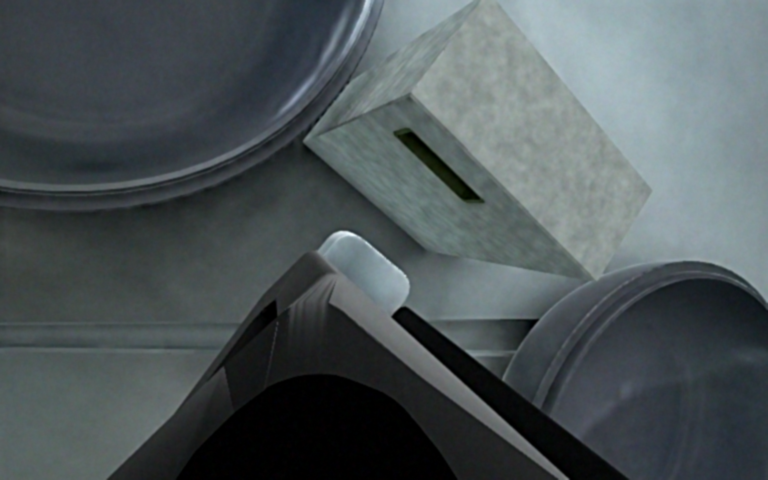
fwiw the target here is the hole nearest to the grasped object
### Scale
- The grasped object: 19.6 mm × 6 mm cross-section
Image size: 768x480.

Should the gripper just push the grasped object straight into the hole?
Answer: Not yet. Swing the grasped object's tail end 4° towards the camera, pivoting on its leading end. Then guide it straight in.
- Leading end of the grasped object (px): (379, 253)
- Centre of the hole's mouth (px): (438, 167)
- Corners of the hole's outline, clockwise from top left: (395, 135), (412, 131), (481, 199), (462, 199)
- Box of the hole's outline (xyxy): [395, 131, 481, 199]
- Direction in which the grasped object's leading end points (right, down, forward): [0.61, -0.79, 0.12]
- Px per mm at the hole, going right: 4.8
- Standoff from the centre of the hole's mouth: 22.3 mm
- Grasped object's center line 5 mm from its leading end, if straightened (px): (364, 274)
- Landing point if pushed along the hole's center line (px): (440, 168)
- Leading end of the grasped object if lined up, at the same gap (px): (377, 253)
